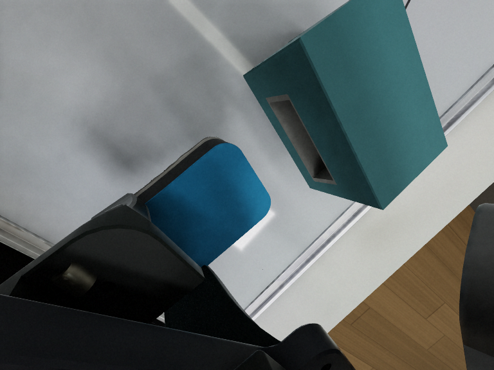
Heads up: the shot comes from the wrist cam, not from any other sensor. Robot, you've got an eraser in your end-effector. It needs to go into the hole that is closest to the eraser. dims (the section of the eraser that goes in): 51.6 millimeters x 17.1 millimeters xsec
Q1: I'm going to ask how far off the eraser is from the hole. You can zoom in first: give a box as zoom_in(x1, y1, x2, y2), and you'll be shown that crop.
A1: zoom_in(120, 0, 380, 260)
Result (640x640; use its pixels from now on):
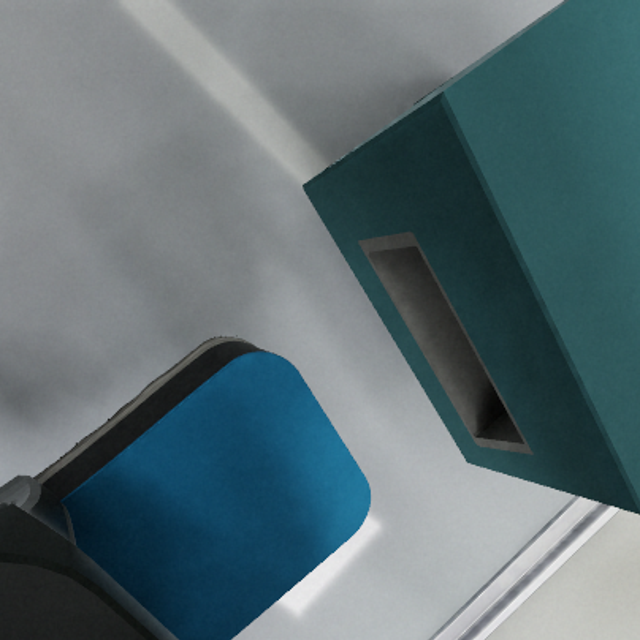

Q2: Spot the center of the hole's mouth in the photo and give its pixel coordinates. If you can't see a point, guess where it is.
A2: (447, 351)

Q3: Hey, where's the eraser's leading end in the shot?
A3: (318, 415)

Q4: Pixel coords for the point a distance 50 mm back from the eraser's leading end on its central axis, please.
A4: (131, 569)

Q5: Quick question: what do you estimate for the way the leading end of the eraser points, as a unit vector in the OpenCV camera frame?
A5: [0.76, -0.63, 0.17]

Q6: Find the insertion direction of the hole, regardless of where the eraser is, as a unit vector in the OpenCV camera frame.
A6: [0.76, -0.63, 0.19]

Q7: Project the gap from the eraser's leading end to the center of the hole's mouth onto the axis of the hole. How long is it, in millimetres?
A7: 33.5 mm

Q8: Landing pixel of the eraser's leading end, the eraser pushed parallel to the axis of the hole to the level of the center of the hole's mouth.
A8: (430, 324)

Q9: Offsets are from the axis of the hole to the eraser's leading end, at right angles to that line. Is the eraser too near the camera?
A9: Yes

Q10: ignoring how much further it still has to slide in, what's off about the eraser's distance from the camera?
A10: it's too close

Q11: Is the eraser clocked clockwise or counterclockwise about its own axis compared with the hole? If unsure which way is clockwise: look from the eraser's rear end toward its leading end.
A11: Clockwise

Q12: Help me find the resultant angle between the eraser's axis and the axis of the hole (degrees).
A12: 1 degree
